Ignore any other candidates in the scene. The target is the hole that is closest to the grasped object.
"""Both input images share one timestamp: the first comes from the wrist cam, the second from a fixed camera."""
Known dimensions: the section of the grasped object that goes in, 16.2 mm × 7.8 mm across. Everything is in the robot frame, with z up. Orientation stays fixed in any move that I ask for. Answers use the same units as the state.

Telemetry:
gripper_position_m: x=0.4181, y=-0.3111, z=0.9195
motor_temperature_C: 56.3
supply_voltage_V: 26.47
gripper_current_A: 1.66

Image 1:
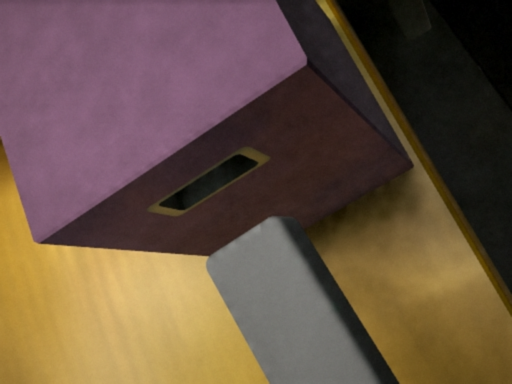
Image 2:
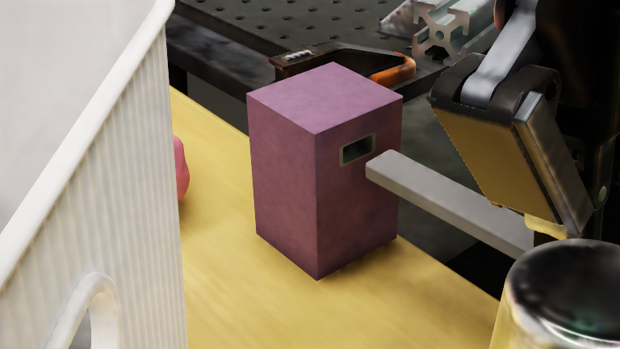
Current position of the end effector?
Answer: x=0.4181, y=-0.3111, z=0.9195
